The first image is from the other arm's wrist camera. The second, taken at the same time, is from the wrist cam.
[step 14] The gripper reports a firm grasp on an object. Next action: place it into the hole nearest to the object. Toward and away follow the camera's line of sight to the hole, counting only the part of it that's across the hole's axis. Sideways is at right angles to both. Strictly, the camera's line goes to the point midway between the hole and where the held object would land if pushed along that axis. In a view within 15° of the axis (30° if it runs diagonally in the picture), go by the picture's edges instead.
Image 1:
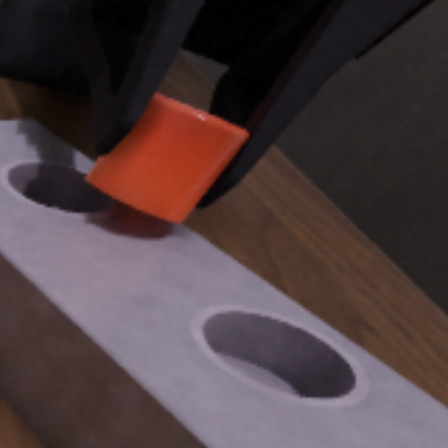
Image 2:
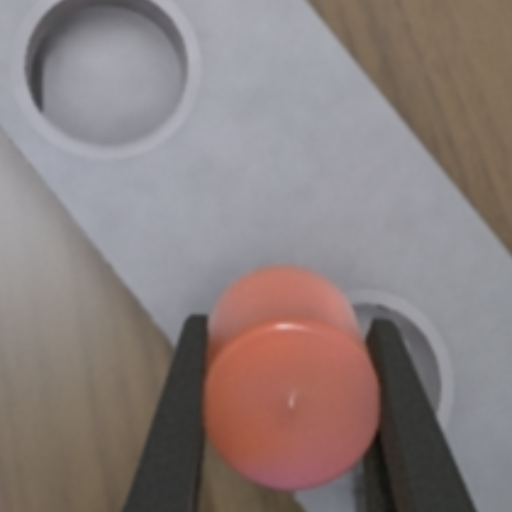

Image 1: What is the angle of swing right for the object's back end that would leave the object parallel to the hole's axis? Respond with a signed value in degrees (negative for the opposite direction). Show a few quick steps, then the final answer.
Leading end at (132, 199)
20 mm back along its center line: (183, 130)
If it were straight, that would be at (171, 131)
The difference has a component of 11.5 px right
At about 4.33 px/mm, that's 11.5 / 4.33 = 2.7 mm
Its back end leans asin(2.7 / 20) = 8° that way, so its leading end points left
So: -8

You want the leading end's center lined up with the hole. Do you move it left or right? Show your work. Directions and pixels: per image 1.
Leading end at (132, 199), hole at (60, 186)
Gap along the axis ≈ 5.4 mm
Pushed straight in, it lands at (122, 216)
Its miss has a component of 70.0 px right
Scale that way ≈ 3.78 px/mm
Offset = 70.0 / 3.78 = 18.5 mm
So: left

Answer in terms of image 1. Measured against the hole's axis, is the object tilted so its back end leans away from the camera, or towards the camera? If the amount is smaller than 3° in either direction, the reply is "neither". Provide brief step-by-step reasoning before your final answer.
If it were straight, the object would be seen about 67° from end-on
It's seen about 83° from end-on
Its back end leans 83 - 67 = 16° away from the camera, so its leading end points towards the camera
So: away

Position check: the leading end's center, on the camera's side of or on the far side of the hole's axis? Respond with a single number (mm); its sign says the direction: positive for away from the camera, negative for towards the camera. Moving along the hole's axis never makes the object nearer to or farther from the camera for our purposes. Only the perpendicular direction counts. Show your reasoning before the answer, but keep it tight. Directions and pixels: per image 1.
Image 1: leading end at (132, 199), hole at (60, 186)
Image 2: leading end at (282, 339), hole at (364, 386)
Let g be the gap along the axis, d the offset away from image 1's camera, and s the offset to the right in image 1
s ≈ 18.5 mm
In image 1 it looks 2.1 mm out along the axis: 0.92 g + 0.4 d - 0.01 s = 2.1
In image 2 it looks 0.6 mm across the axis (down is positive): 0.93 d + 0.36 s = 0.6
Solving: g = 5.3 mm, d = -6.5 mm
So: -6.5
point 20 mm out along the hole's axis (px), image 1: (92, 122)
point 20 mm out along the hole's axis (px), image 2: (406, 412)
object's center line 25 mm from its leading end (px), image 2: (291, 407)
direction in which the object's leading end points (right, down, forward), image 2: [0.01, -0.09, 1.00]
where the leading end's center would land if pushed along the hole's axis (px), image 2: (275, 335)
